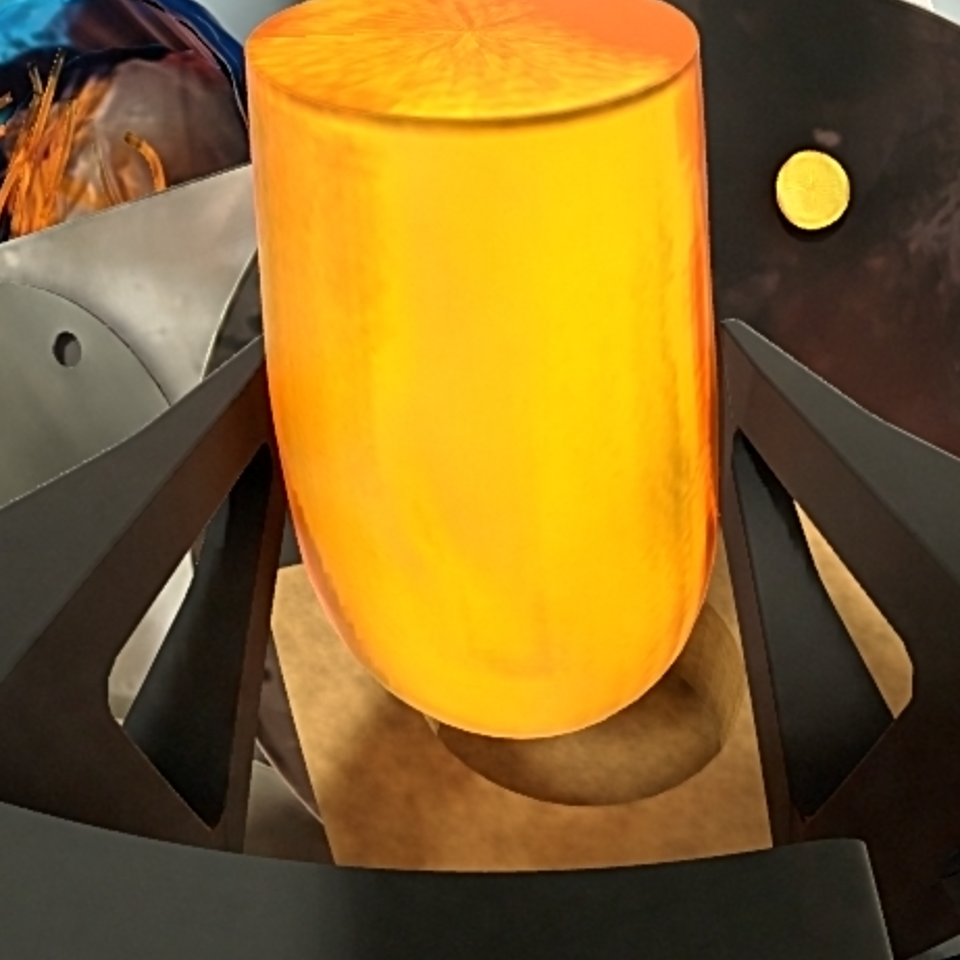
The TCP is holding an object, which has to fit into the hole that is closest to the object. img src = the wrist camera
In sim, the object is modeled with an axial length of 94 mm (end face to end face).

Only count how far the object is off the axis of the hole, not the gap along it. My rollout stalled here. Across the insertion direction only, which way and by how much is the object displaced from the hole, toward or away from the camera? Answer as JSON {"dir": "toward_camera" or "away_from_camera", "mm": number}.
{"dir": "toward_camera", "mm": 9}

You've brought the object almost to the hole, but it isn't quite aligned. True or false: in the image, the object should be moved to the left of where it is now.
False
